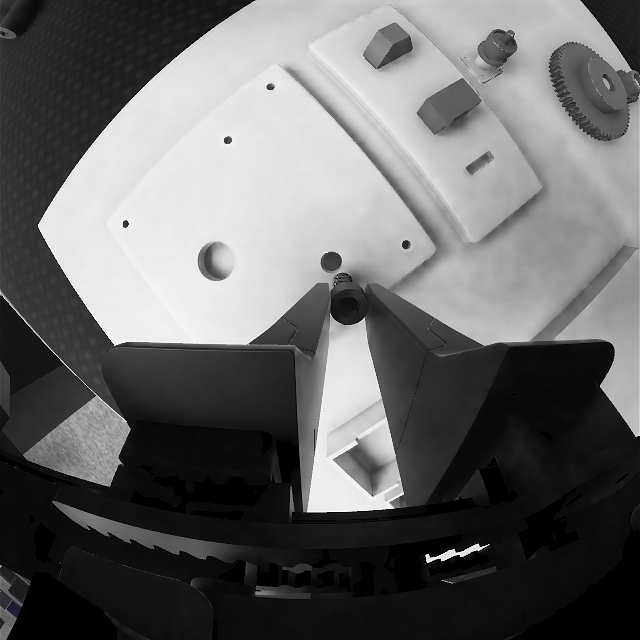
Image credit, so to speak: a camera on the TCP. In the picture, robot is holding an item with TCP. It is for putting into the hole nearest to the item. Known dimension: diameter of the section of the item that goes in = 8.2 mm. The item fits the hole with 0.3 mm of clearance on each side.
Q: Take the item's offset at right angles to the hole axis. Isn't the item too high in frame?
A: No
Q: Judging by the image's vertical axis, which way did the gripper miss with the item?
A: Down
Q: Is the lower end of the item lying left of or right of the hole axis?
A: Right
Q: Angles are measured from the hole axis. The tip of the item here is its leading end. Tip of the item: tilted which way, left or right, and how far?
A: 2.5° to the left
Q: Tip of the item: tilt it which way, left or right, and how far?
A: 2.5° to the right
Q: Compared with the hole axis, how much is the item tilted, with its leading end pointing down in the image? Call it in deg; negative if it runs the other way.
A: -9.6
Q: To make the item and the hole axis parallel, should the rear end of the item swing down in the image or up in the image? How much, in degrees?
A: Up, 9.6 degrees
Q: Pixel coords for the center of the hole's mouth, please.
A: [331, 262]
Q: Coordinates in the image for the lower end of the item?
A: [342, 281]
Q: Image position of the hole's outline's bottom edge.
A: [331, 273]
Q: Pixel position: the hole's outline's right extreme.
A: [342, 262]
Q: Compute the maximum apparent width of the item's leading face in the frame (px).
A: 20 px
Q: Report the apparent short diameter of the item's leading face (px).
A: 19 px
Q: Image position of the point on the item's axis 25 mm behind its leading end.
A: [348, 304]
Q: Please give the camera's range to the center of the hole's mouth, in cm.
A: 13.0 cm
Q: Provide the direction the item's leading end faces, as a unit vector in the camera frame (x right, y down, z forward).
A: [-0.02, -0.41, 0.91]
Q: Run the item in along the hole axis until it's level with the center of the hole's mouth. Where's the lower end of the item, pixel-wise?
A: [342, 281]
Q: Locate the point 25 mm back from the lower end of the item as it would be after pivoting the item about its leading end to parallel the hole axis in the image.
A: [345, 291]
